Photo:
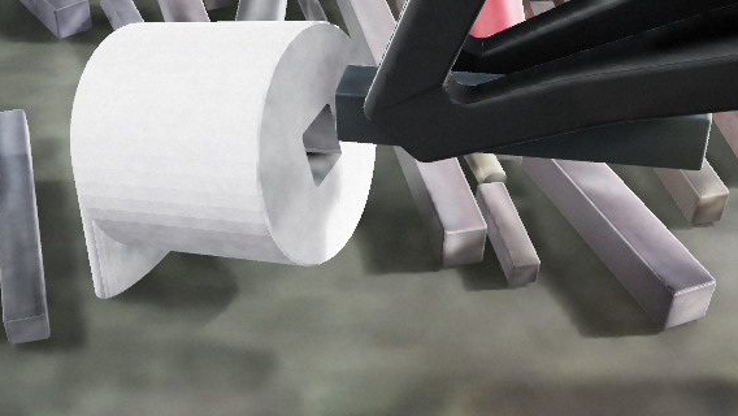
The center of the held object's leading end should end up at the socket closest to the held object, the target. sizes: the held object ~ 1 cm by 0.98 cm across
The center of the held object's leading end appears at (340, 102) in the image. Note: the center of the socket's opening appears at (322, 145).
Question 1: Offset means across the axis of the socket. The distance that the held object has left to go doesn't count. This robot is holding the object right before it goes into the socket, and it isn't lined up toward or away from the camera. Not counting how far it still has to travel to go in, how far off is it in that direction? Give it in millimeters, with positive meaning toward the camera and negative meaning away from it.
+4 mm
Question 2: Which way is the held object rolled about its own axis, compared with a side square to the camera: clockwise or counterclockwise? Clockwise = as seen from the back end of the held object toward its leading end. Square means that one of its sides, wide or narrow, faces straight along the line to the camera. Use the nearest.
Counterclockwise
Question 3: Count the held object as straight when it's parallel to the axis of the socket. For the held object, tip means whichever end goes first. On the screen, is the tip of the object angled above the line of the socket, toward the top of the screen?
Yes
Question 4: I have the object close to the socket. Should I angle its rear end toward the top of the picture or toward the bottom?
Top
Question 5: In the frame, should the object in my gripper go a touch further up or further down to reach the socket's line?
down
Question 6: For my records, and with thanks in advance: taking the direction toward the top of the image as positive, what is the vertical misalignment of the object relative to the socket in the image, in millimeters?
+8 mm
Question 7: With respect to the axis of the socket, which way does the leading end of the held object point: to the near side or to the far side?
Near side
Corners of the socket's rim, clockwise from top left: (328, 101), (342, 154), (316, 189), (301, 135)
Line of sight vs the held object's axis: 78 degrees
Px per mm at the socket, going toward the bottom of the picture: 5.7
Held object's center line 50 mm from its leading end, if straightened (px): (637, 111)
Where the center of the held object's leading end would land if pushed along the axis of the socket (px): (312, 101)
